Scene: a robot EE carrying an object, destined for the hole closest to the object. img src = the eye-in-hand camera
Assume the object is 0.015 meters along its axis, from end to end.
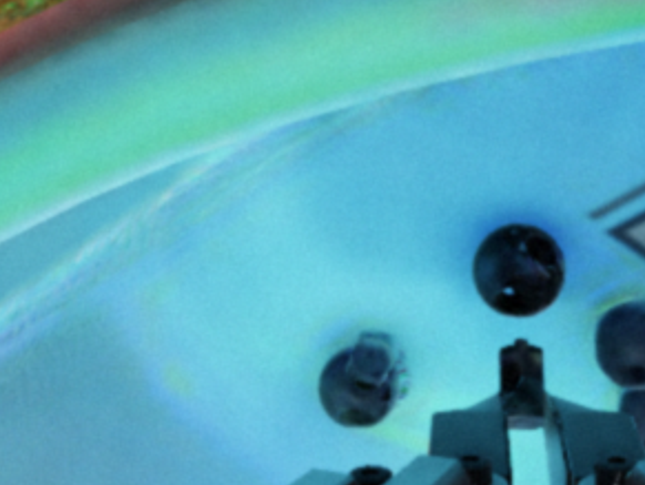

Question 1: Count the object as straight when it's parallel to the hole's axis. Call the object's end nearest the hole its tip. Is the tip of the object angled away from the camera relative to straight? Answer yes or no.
no

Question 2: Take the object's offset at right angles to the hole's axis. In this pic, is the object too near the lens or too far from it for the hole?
Too far

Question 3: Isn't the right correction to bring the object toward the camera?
Yes

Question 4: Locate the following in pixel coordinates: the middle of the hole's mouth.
(519, 300)

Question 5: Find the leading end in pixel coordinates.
(520, 340)

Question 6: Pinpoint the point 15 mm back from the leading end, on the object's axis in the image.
(522, 421)

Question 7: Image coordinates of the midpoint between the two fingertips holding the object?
(521, 401)

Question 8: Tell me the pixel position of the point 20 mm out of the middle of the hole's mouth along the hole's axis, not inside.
(520, 395)

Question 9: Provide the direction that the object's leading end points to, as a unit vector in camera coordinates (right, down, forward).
[0.00, -0.84, 0.54]

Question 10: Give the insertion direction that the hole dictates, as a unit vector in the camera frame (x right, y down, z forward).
[0.03, -0.71, 0.70]

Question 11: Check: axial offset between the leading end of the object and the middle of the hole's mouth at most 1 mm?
no

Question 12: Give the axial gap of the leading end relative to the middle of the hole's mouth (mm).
7.7 mm

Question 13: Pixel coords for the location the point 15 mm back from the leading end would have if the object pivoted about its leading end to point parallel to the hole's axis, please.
(521, 414)

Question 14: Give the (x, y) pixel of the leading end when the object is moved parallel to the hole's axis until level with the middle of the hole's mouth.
(520, 305)
